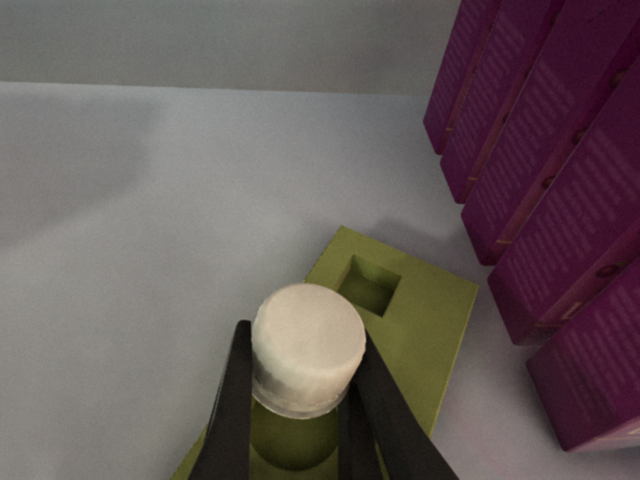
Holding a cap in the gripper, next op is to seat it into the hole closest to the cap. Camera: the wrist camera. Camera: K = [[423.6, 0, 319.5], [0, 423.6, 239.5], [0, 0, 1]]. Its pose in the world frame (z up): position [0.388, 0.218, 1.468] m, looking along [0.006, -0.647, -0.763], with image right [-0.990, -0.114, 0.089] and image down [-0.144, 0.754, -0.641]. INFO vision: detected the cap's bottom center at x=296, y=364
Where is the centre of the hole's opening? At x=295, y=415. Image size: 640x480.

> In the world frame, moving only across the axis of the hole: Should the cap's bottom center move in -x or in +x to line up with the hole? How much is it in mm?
-x, 2 mm
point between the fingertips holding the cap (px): x=297, y=331
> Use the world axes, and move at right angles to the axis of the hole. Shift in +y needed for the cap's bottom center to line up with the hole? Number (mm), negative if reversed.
5
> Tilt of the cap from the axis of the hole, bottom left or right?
left
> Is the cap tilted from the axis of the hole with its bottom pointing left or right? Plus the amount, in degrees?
left, 10°
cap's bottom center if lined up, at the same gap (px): x=300, y=380
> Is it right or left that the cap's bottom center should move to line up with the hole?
right
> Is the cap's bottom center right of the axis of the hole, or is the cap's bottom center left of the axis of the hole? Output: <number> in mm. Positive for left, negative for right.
2
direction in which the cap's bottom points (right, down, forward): [-0.28, 0.72, 0.64]
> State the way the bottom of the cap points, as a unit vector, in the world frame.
[0.17, 0.16, -0.97]
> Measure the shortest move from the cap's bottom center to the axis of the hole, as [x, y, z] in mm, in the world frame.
[-1.9, 4.6, 0.0]
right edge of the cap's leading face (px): x=349, y=376
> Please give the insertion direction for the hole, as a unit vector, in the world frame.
[0.00, 0.00, -1.00]
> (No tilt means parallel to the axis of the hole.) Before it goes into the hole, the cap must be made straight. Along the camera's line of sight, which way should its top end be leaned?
Toward the camera
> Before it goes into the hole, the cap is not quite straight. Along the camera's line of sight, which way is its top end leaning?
Away from the camera
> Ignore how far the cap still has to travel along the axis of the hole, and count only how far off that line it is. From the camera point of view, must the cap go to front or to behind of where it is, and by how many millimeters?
To front, 5 mm
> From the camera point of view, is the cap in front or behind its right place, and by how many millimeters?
Behind, 5 mm
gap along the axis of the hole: 31 mm
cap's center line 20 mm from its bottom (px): x=314, y=324
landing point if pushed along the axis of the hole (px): x=292, y=401
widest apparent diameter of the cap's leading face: 113 px
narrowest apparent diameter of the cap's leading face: 97 px
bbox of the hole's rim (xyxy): [245, 368, 344, 470]
